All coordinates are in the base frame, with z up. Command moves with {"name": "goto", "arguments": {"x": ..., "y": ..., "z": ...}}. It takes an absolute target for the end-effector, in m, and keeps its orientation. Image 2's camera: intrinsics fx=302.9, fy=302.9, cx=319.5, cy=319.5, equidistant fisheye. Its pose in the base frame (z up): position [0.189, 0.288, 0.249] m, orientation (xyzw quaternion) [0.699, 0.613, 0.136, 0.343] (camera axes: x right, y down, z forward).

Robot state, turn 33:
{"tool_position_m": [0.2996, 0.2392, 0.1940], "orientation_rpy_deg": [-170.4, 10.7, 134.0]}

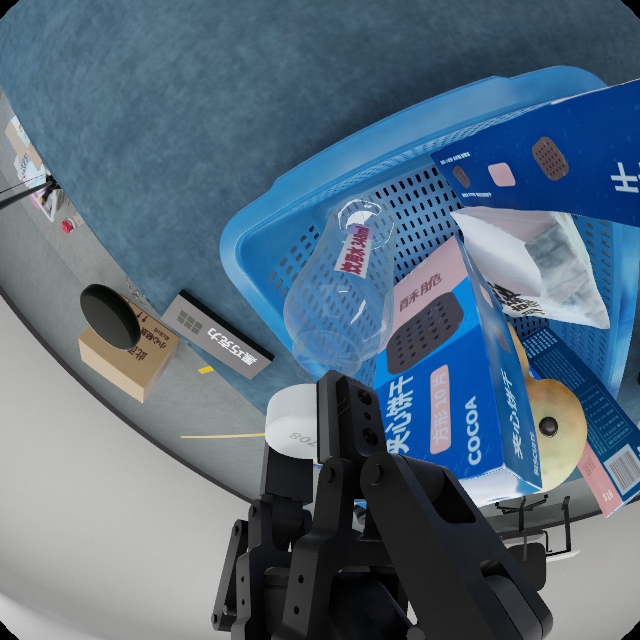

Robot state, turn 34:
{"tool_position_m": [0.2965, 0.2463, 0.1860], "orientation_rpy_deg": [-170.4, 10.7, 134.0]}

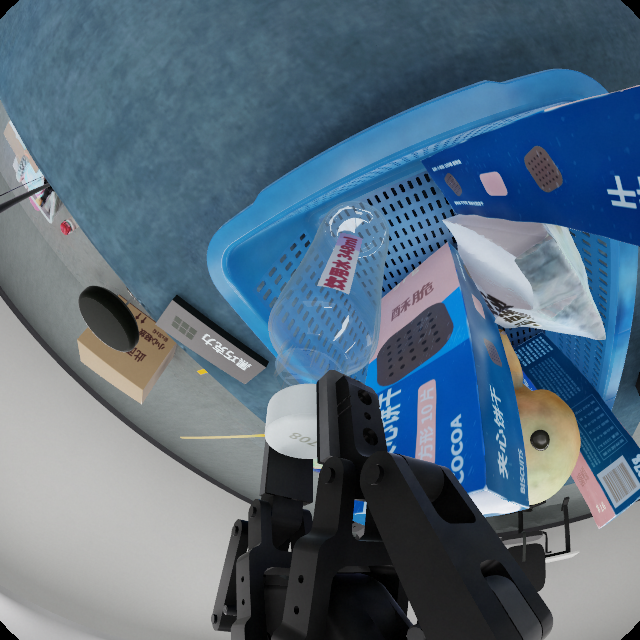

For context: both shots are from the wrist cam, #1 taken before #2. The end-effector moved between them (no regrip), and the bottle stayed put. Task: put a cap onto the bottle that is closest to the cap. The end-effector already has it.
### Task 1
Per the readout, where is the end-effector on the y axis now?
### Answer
0.2463
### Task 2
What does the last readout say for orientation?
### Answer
[-170.4, 10.7, 134.0]
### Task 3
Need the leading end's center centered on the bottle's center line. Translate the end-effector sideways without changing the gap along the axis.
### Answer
{"name": "goto", "arguments": {"x": 0.2946, "y": 0.2419, "z": 0.1860}}
